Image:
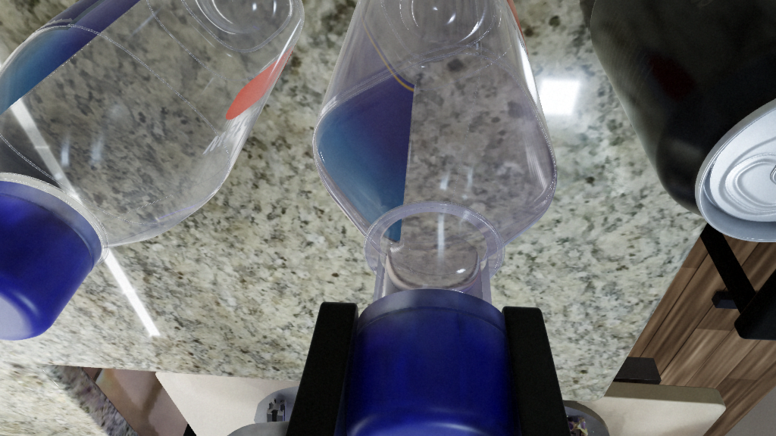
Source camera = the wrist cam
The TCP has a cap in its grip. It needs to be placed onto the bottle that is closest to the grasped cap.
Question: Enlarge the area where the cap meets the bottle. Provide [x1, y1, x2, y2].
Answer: [310, 196, 550, 436]
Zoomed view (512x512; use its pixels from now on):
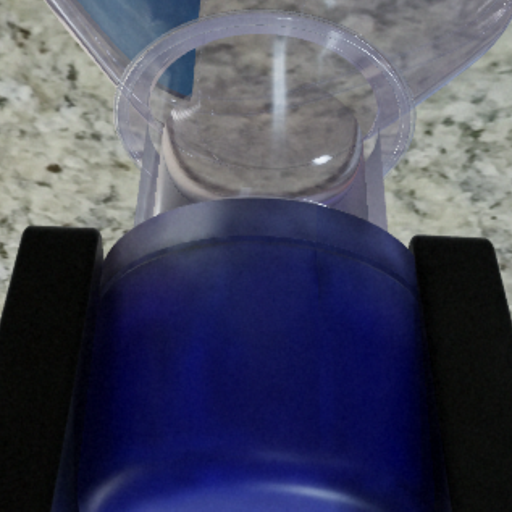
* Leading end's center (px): (260, 288)
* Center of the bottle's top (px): (258, 270)
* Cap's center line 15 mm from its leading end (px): (258, 443)
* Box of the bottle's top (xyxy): [130, 186, 392, 340]
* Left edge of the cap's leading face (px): (101, 281)
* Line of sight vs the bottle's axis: 55°
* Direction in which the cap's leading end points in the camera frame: [0.08, -0.73, 0.68]
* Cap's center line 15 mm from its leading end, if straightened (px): (257, 438)
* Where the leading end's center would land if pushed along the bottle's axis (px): (261, 267)
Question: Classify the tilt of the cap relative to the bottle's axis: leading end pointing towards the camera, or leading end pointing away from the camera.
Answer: Towards
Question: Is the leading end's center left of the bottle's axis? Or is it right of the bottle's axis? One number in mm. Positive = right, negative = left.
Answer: 0.3
